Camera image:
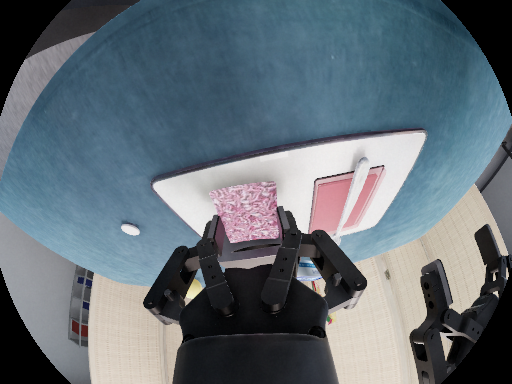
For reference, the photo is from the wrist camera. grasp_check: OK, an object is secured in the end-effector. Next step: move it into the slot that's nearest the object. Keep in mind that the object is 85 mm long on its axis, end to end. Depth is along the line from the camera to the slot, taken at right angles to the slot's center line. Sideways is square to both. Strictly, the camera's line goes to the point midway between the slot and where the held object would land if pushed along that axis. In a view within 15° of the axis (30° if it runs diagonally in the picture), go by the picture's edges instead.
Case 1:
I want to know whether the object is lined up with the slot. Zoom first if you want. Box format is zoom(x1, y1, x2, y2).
zoom(210, 180, 310, 280)
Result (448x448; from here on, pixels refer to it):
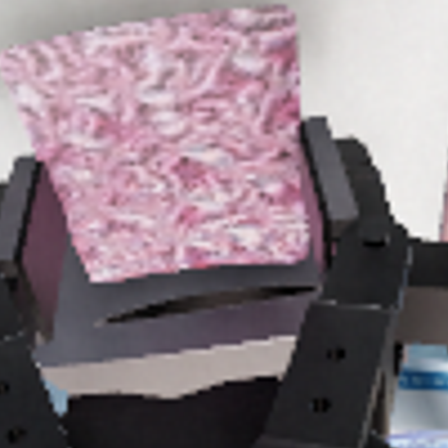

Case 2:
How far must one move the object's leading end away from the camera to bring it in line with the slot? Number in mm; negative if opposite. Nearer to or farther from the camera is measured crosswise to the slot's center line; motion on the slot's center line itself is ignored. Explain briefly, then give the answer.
Leading end at (199, 270), slot at (207, 301)
Gap along the axis ≈ 9.9 mm
Pushed straight in, it lands at (207, 283)
Its miss has a component of 15.7 px away from the camera
Scale that way ≈ 3.44 px/mm
Offset = 15.7 / 3.44 = 4.6 mm
Answer: -4.6

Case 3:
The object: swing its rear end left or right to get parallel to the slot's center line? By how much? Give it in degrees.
left, 8 degrees

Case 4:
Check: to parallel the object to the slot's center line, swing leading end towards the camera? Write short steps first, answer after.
If it were straight, the object would be seen about 25° from end-on
It's seen about 31° from end-on
Its rear end leans 31 - 25 = 6° away from the camera, so its leading end points towards the camera
Answer: no

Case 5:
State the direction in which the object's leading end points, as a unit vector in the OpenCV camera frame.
[0.11, 0.71, 0.70]
